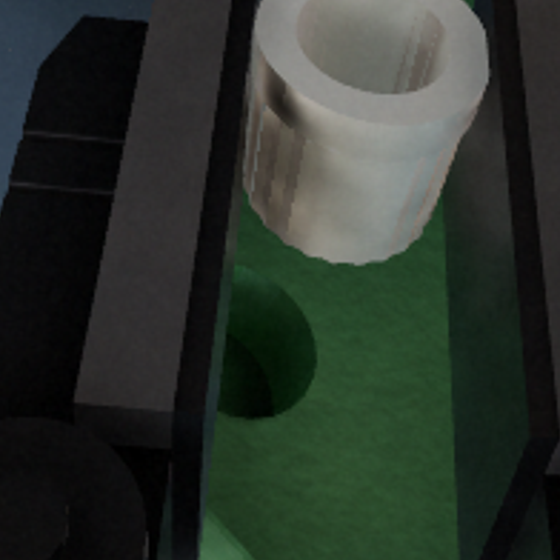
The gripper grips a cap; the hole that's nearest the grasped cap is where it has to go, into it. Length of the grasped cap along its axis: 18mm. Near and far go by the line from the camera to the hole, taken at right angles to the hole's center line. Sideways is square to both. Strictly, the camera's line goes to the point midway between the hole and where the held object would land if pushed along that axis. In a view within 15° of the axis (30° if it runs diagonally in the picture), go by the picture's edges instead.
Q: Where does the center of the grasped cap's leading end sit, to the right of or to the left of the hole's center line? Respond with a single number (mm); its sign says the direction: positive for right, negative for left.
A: -0.2
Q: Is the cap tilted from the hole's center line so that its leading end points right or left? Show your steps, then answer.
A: Leading end at (336, 200)
10 mm back along its center line: (358, 113)
If it were straight, that would be at (394, 122)
The difference has a component of 33.6 px left
At about 14.09 px/mm, that's 33.6 / 14.09 = 2.4 mm
Its rear end leans asin(2.4 / 10) = 14° that way, so its leading end points right
Answer: Right
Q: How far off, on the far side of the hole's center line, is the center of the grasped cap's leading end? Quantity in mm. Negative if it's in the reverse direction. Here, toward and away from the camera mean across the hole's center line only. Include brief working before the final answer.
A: Leading end at (336, 200), hole at (236, 338)
Gap along the axis ≈ 28.1 mm
Pushed straight in, it lands at (205, 376)
Its miss has a component of 48.9 px to the near side
Scale that way ≈ 9.11 px/mm
Offset = 48.9 / 9.11 = 5.4 mm
Answer: -5.4
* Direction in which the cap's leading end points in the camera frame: [-0.17, 0.68, 0.71]
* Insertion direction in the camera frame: [-0.43, 0.62, 0.66]
